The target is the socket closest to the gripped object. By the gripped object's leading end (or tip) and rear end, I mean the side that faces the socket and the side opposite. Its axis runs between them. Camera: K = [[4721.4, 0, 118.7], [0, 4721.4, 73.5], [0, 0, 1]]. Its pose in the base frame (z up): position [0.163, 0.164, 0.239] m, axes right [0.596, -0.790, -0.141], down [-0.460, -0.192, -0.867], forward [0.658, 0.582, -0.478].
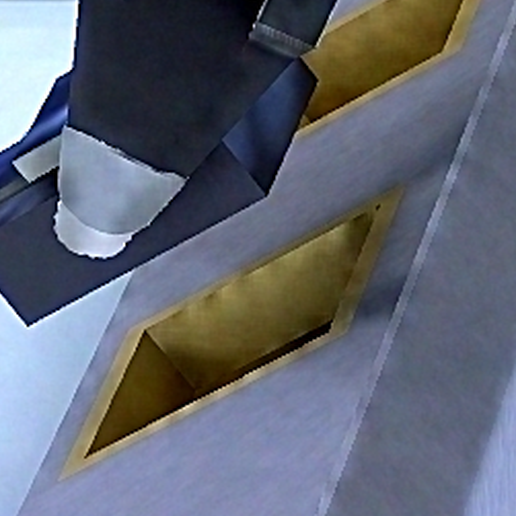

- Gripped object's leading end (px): (173, 203)
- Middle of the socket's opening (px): (233, 330)
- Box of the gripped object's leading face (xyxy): [27, 80, 318, 327]
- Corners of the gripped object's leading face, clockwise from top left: (86, 209), (318, 80), (267, 196), (27, 327)
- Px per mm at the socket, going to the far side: 3.8
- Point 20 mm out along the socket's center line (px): (90, 157)
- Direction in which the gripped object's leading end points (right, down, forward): [0.60, 0.75, 0.26]
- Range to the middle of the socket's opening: 40.5 cm
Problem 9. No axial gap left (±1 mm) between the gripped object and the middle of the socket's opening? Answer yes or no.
No
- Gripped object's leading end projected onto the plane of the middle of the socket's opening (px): (270, 321)
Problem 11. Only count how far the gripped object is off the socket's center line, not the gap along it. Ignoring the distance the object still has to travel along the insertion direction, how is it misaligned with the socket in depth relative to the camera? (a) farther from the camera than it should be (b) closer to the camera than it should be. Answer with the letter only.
b
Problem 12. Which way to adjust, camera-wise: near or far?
Far.
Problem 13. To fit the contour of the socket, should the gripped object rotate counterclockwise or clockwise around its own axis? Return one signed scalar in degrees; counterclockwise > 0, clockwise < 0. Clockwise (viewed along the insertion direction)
-1
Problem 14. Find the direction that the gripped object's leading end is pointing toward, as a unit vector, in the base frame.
[0.19, -0.47, -0.86]
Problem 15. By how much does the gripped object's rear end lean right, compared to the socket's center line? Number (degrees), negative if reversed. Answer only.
0
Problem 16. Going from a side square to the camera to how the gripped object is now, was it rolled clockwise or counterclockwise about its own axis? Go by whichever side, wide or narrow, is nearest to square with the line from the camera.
Clockwise
